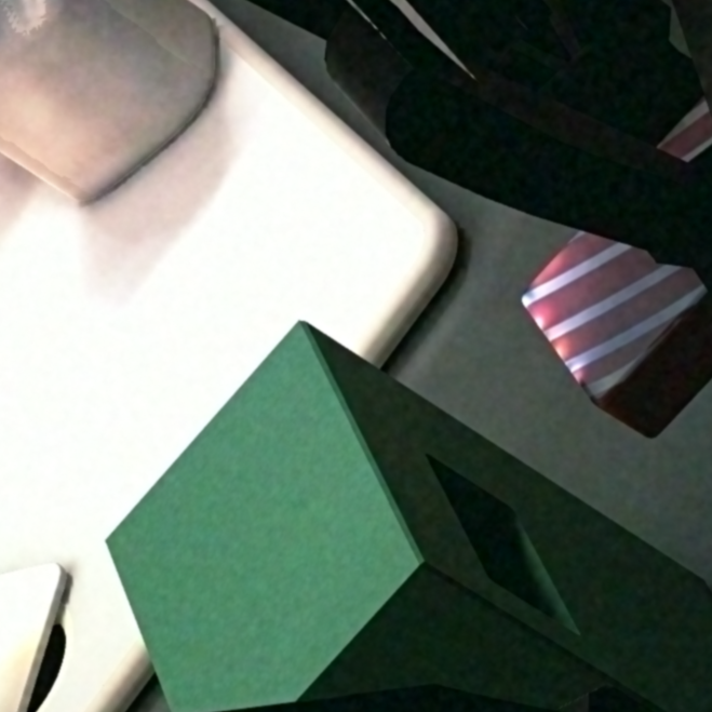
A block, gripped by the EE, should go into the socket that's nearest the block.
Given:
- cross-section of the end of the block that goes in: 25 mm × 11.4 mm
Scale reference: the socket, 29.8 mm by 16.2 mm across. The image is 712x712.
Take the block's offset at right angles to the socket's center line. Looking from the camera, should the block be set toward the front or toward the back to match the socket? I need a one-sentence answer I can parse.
It should be set toward the front.
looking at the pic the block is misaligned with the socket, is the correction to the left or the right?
to the right
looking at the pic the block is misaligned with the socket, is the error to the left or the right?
to the left
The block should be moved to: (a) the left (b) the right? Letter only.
b
